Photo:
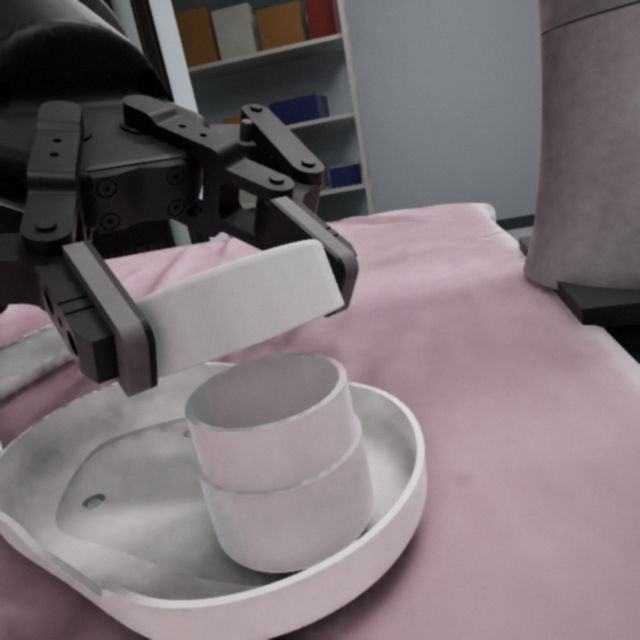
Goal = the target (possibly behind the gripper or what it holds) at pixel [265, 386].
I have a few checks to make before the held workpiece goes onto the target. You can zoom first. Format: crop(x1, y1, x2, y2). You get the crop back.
crop(120, 170, 470, 520)
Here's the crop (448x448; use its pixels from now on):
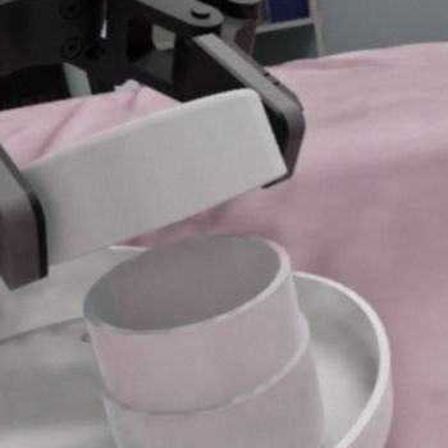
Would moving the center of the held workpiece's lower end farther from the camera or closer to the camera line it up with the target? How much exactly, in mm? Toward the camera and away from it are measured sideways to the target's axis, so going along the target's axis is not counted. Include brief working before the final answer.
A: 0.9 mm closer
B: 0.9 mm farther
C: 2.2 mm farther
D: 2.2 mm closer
Bottom at [165, 218], target at [186, 277]
Gap along the axis ≈ 13.5 mm
Pushed straight on, it lands at [179, 274]
Its miss has a component of 4.2 px farther from the camera
Scale that way ≈ 1.92 px/mm
Offset = 4.2 / 1.92 = 2.2 mm
=> D
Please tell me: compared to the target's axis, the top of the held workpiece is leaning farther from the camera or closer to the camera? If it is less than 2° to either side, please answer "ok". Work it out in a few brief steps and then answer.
If it were straight, the held workpiece would be seen about 70° from end-on
It's seen about 87° from end-on
Its top leans 87 - 70 = 17° farther from the camera, so its bottom points closer to the camera
=> Farther
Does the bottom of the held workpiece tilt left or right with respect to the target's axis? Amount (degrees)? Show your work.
Bottom at [165, 218]
10 mm back along its center line: [149, 174]
If it were straight, that would be at [155, 174]
The difference has a component of 6.1 px left
At about 4.79 px/mm, that's 6.1 / 4.79 = 1.3 mm
Its top leans asin(1.3 / 10) = 7° that way, so its bottom points right
=> 7° right
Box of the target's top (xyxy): [81, 232, 289, 335]
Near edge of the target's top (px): [199, 327]
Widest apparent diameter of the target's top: 212 px
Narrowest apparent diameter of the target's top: 91 px
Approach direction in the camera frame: [0.18, 0.93, 0.33]
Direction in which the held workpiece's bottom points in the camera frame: [0.35, 0.93, 0.06]
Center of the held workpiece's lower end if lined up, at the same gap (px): [172, 220]
